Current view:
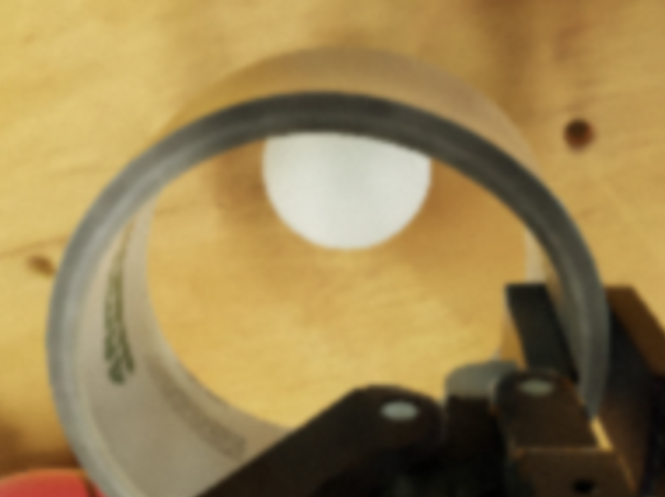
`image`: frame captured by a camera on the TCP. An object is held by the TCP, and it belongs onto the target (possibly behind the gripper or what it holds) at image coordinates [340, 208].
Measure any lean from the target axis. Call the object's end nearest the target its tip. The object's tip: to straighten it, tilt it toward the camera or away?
Toward, by 15°.
